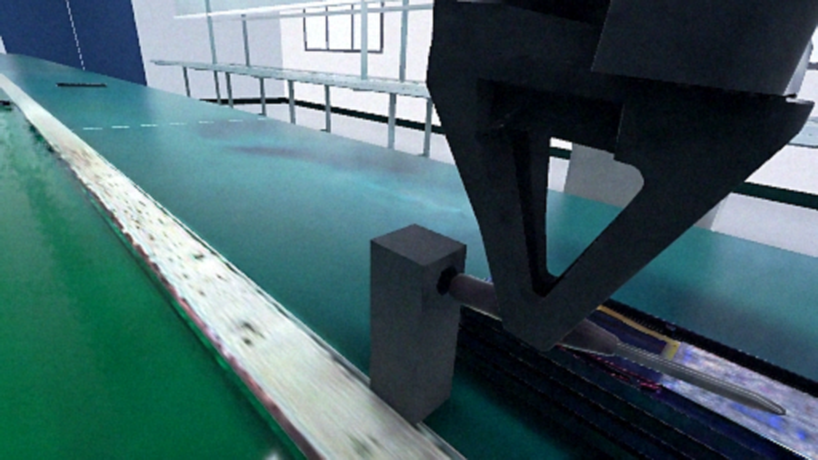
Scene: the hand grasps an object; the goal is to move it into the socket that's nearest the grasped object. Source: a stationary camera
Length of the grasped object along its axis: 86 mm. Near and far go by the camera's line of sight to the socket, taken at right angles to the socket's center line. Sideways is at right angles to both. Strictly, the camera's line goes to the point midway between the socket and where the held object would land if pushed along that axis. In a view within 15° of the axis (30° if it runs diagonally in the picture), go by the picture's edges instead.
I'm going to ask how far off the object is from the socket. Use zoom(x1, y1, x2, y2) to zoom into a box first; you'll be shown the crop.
zoom(400, 200, 560, 360)
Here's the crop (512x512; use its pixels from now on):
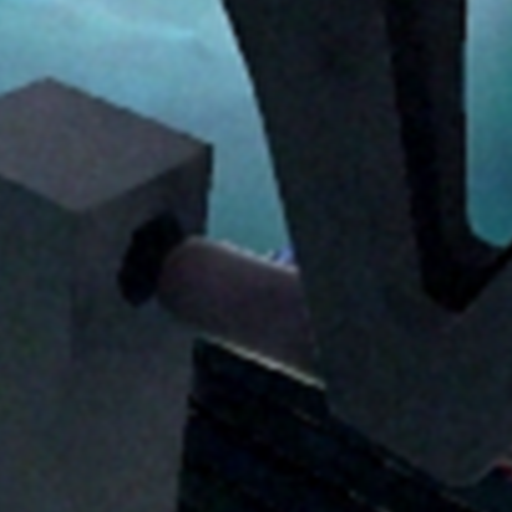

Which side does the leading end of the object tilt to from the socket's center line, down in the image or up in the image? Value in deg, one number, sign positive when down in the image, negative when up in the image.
4.8

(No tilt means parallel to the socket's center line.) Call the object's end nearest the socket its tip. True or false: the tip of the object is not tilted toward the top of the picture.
True

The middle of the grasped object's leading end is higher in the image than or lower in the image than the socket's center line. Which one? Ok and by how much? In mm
lower, 0.4 mm
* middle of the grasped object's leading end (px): (174, 275)
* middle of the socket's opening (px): (151, 259)
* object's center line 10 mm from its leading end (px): (250, 304)
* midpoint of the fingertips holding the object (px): (414, 413)
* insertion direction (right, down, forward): [-0.71, -0.31, 0.63]
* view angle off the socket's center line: 59.0°
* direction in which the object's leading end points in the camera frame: [-0.72, -0.21, 0.66]
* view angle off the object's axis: 57.1°
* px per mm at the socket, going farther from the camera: 4.6
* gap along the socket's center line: 3.5 mm
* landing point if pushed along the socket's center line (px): (150, 262)
